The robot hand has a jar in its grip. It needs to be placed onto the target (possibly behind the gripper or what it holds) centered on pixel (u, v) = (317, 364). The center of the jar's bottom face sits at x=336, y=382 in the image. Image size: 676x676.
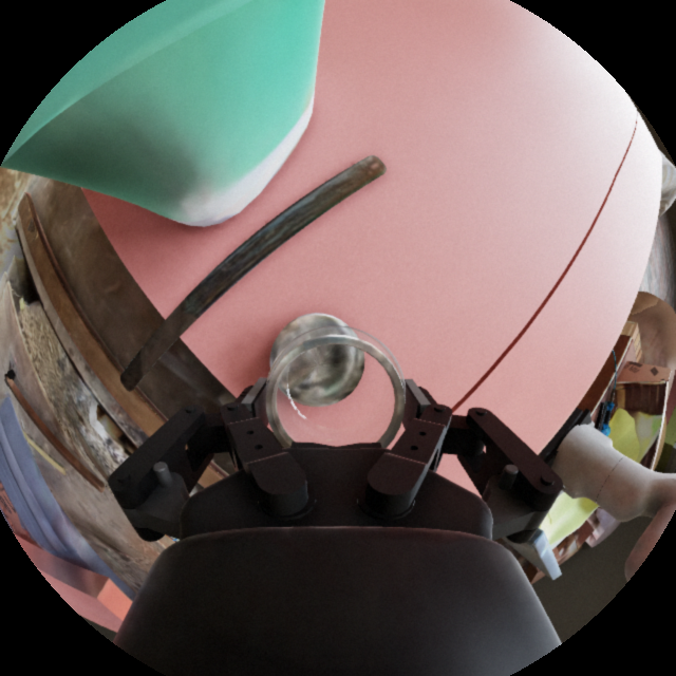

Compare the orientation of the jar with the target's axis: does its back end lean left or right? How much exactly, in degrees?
4° left

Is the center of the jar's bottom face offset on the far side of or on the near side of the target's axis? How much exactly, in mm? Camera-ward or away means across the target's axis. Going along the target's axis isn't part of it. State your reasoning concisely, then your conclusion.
Leading end at x=336, y=382, target at x=317, y=364
Gap along the axis ≈ 7.1 mm
Pushed straight on, it lands at x=335, y=379
Its miss has a component of 17.5 px to the far side
Scale that way ≈ 1.34 px/mm
Offset = 17.5 / 1.34 = 13.1 mm
Answer: 13.1 mm to the far side

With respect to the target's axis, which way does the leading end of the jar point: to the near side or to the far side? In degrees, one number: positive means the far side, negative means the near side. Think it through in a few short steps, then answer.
Leading end at x=336, y=382
50 mm back along its center line: x=335, y=400
If it were straight, that would be at x=345, y=414
The difference has a component of 14.7 px to the near side
At about 1.75 px/mm, that's 14.7 / 1.75 = 8.4 mm
Its back end leans asin(8.4 / 50) = 10° that way, so its leading end points to the far side
Answer: 10

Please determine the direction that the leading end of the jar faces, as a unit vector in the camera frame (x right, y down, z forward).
[0.01, -0.02, 1.00]
